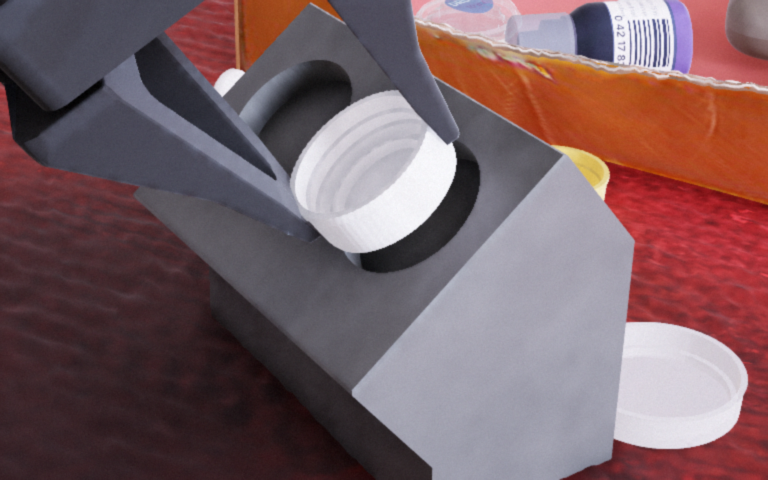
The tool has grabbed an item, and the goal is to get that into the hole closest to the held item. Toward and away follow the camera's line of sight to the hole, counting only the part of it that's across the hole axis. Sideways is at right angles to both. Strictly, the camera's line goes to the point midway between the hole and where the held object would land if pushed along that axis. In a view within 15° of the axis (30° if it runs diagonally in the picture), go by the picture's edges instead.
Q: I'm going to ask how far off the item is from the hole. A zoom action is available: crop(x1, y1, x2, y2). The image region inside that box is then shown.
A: crop(190, 60, 500, 370)
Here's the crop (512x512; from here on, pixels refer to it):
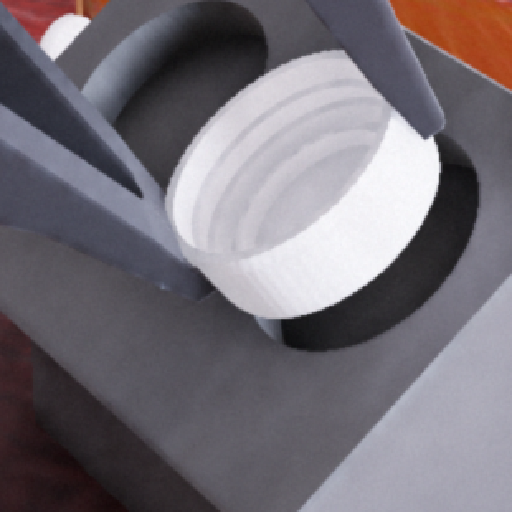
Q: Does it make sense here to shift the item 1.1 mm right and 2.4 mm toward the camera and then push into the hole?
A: Not yet. Swing the item's tail end 6° toward the camera, pivoting on its leading end. Then make that move, and guide it straight in.
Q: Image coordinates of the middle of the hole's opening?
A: (360, 237)
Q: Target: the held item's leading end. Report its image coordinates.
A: (335, 221)
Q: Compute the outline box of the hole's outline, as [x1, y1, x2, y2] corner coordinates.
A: [247, 127, 478, 350]
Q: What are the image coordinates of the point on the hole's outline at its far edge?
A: (302, 174)
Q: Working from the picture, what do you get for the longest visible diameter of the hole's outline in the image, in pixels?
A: 270
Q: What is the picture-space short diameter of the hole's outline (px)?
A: 176
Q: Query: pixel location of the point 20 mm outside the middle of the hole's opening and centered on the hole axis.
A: (278, 147)
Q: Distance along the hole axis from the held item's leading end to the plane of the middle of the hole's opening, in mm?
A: 2.8 mm
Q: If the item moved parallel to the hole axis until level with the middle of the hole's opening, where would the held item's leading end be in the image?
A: (346, 233)
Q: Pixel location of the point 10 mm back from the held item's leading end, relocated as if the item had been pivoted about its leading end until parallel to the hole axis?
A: (294, 177)
